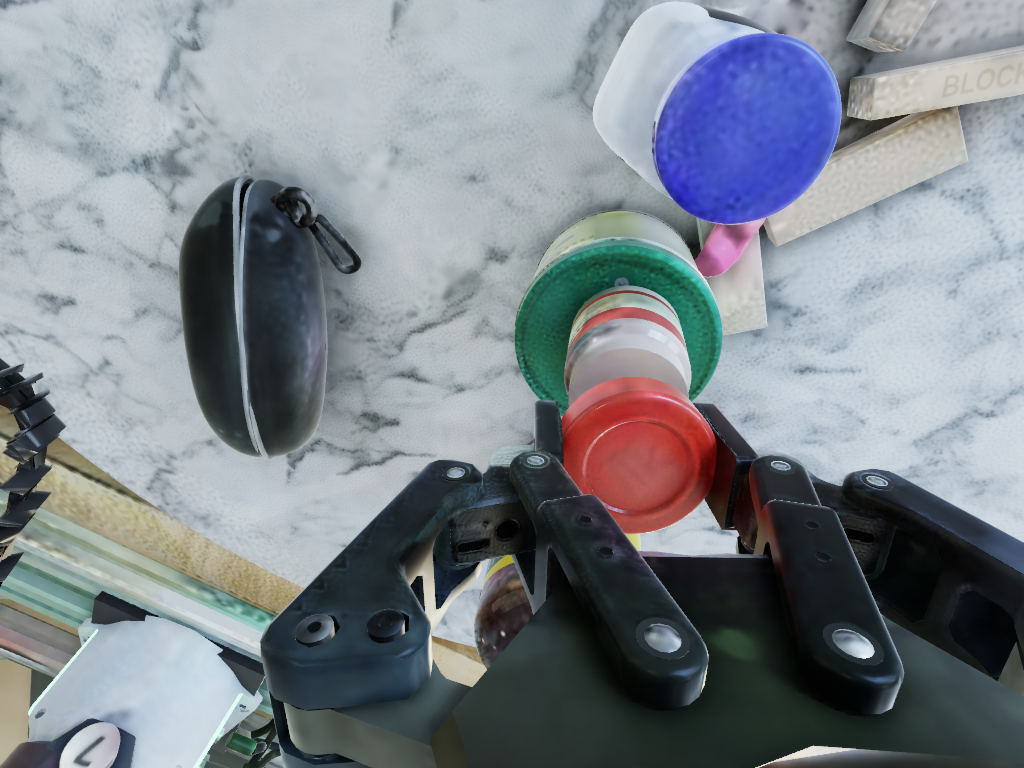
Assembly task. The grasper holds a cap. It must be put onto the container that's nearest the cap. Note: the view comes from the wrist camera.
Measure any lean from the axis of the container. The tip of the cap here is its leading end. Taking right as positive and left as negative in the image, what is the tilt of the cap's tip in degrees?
-8.5°

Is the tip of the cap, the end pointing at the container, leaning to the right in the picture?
No

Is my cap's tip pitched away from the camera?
Yes.

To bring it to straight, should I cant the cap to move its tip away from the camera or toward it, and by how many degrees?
Tip toward the camera, 8.5°

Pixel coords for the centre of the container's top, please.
(627, 400)

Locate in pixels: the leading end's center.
(628, 445)

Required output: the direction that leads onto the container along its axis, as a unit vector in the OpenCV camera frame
[0.16, -0.50, 0.85]

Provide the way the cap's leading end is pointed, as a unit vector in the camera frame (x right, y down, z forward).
[0.03, -0.35, 0.93]

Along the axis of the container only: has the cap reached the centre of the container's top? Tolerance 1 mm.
No

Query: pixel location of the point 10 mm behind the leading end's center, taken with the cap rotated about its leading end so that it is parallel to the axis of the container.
(629, 467)

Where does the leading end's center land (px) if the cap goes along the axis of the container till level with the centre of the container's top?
(626, 400)
